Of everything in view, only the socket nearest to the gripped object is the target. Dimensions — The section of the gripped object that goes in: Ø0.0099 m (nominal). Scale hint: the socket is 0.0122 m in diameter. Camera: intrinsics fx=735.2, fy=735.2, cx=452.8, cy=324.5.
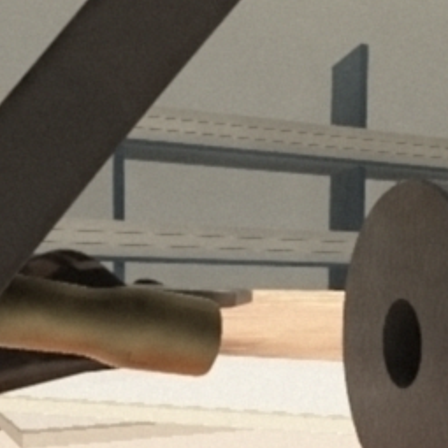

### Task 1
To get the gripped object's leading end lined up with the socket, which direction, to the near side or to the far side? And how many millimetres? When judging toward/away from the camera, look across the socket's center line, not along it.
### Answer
near side, 6.0 mm

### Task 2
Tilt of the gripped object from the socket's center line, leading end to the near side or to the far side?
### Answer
far side

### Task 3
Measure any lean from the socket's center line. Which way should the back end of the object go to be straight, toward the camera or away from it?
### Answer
Away from the camera, by 9°.

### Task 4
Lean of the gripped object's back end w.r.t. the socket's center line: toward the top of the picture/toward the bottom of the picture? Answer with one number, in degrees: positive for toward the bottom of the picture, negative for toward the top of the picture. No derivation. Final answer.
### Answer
-9

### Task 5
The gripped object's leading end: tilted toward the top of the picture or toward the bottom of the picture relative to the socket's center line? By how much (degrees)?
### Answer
down, 9°

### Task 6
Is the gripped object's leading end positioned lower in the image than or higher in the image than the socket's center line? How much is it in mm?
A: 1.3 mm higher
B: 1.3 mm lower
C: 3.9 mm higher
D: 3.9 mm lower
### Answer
A
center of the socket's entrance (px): [401, 343]
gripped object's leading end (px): [209, 339]
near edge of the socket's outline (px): [422, 343]
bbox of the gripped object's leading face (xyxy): [194, 300, 225, 378]
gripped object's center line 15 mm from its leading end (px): [81, 320]
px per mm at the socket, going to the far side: 3.2
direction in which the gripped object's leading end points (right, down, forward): [0.77, 0.15, 0.62]
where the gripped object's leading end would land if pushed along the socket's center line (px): [382, 335]
